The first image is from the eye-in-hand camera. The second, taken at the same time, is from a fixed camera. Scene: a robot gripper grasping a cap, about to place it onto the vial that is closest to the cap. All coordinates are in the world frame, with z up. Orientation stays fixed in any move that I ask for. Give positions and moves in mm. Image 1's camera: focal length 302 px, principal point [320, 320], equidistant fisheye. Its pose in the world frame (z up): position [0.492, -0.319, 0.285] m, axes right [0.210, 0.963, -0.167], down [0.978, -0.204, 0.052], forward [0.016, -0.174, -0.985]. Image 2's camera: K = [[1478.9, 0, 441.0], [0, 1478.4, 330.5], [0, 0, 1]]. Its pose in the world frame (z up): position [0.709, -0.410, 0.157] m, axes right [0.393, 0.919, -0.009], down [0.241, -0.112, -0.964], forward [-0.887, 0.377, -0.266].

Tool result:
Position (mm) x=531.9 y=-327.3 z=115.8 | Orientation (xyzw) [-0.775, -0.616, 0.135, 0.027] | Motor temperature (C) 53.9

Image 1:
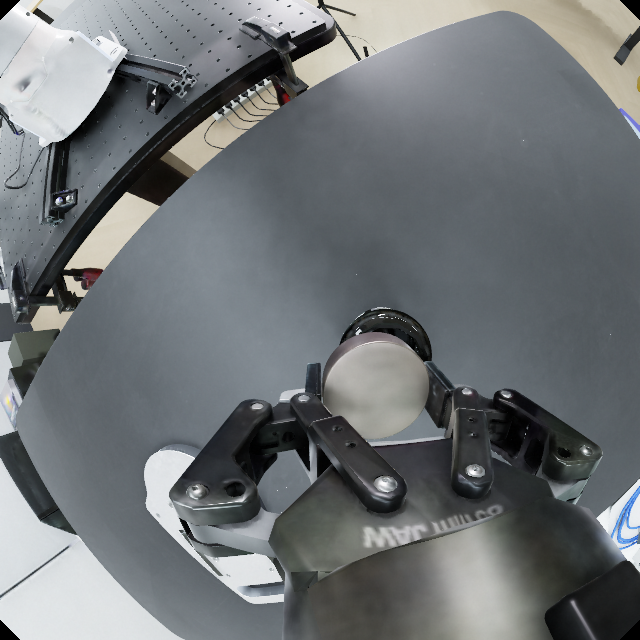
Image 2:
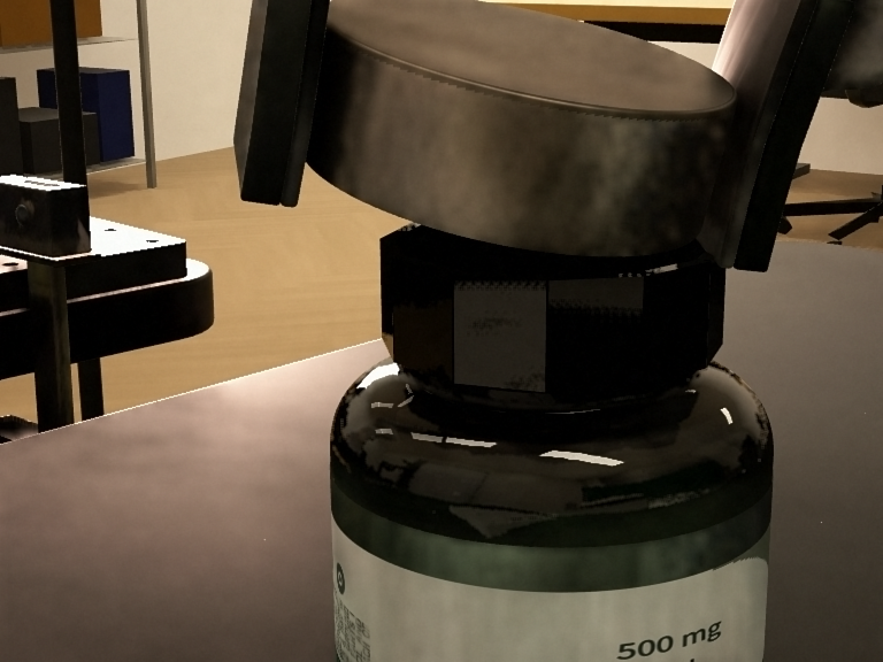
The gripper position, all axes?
x=531.9 y=-327.3 z=115.8
